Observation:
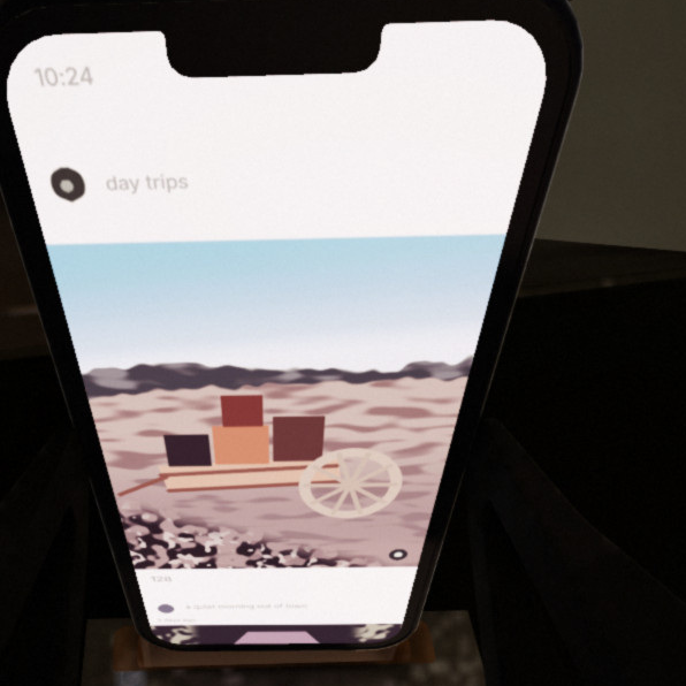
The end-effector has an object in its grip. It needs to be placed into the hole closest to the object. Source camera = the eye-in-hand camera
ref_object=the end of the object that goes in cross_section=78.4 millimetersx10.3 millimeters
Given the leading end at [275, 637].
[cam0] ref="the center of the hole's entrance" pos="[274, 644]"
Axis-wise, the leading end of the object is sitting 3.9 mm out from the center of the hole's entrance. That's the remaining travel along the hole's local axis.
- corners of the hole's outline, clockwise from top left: [138, 629], [405, 622], [412, 659], [136, 667]
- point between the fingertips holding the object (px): [275, 442]
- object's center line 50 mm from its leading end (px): [275, 533]
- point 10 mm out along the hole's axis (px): [276, 626]
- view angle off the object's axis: 30°
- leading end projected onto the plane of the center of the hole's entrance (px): [274, 644]

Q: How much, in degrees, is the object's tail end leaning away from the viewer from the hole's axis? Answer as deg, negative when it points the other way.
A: -2

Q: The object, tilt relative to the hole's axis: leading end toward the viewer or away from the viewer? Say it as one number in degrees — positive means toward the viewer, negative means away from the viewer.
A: -2

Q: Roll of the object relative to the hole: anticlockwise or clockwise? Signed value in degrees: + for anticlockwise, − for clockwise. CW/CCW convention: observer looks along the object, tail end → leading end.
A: -3

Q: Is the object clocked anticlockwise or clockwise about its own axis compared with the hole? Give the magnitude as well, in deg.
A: clockwise, 3°
